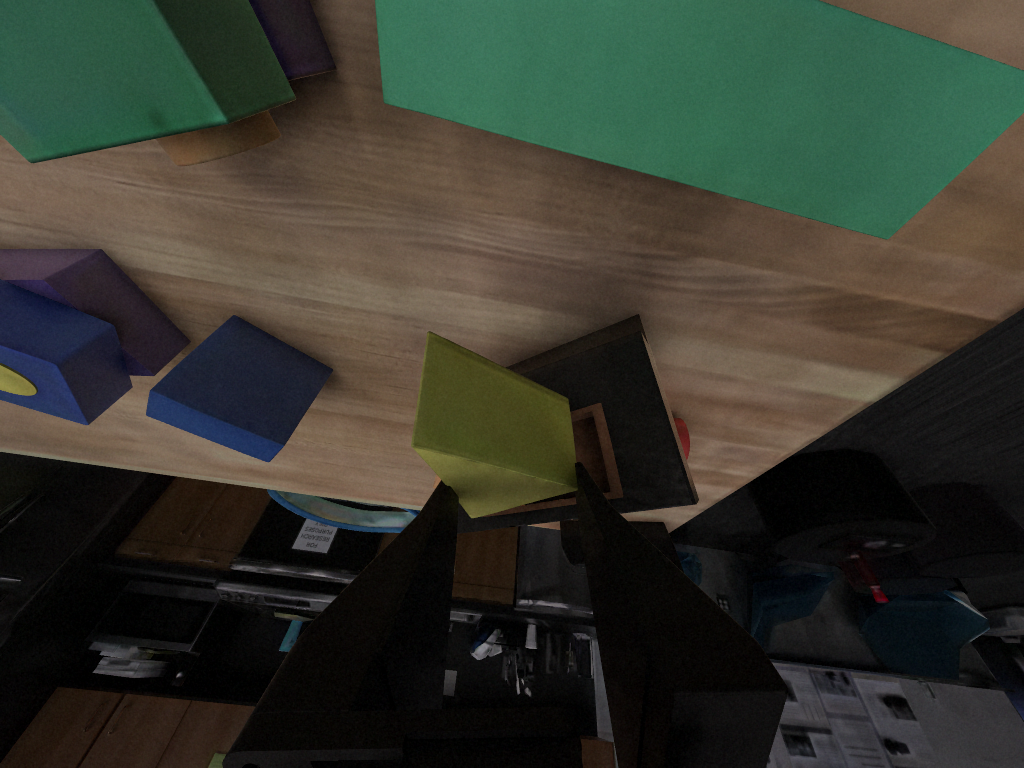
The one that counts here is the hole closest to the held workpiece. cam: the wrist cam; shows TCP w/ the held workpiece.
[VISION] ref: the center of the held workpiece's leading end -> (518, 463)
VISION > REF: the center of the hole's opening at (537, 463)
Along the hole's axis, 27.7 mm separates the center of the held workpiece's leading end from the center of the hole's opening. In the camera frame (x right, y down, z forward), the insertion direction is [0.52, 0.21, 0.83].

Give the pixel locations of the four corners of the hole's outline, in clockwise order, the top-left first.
(480, 442), (592, 411), (612, 491), (488, 511)
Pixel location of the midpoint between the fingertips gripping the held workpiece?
(517, 477)
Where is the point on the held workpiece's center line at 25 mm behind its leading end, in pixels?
(476, 452)
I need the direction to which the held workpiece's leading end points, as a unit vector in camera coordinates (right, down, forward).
[0.75, 0.33, 0.57]
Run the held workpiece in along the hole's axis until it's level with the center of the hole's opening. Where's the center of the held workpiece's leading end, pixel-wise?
(542, 464)
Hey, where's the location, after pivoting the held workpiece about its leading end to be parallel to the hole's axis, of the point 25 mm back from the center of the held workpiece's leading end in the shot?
(488, 463)
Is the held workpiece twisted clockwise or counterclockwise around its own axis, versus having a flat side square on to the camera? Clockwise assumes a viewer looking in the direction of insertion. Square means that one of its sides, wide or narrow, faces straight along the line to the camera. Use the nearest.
counterclockwise
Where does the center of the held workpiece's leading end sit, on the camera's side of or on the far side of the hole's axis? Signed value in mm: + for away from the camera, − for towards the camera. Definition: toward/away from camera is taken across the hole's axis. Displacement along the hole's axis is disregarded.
-3.3
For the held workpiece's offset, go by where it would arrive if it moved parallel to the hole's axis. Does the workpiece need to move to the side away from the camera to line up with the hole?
Yes
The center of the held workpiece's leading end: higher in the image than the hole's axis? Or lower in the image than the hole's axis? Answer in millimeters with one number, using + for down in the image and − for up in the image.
0.2
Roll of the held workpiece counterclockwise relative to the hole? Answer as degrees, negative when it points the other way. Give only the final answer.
3
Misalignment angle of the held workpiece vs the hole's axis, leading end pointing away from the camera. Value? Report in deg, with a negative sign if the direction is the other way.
-19
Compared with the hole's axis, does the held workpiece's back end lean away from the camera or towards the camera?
away
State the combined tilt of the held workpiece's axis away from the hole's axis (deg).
21
